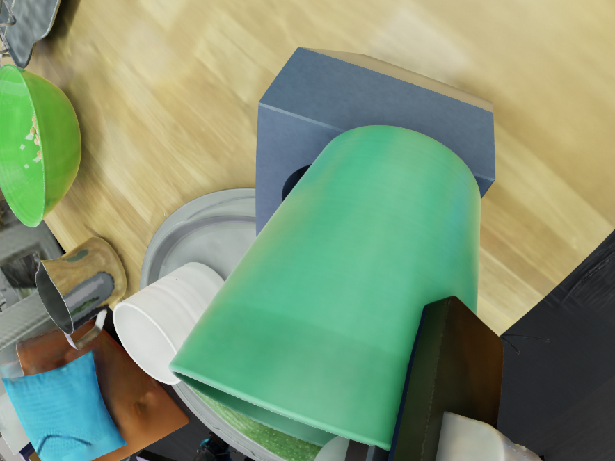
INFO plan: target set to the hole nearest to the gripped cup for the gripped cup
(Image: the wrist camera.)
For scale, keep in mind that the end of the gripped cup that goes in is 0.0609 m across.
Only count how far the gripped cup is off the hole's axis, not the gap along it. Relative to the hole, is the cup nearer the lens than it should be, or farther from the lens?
Nearer

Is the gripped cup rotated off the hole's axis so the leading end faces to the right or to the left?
right

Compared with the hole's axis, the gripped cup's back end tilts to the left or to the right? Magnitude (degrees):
6° left

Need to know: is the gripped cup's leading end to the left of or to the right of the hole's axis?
right

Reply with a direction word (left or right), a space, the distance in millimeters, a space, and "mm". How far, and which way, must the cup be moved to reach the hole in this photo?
left 13.9 mm

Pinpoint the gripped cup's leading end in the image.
(398, 189)

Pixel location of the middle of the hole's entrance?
(353, 215)

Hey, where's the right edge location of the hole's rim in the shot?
(425, 233)

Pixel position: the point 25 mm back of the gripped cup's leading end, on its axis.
(377, 247)

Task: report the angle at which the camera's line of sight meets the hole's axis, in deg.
54

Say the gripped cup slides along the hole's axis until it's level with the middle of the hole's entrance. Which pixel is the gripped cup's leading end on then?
(400, 175)

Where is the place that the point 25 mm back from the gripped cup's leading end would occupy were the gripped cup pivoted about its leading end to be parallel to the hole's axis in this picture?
(385, 249)
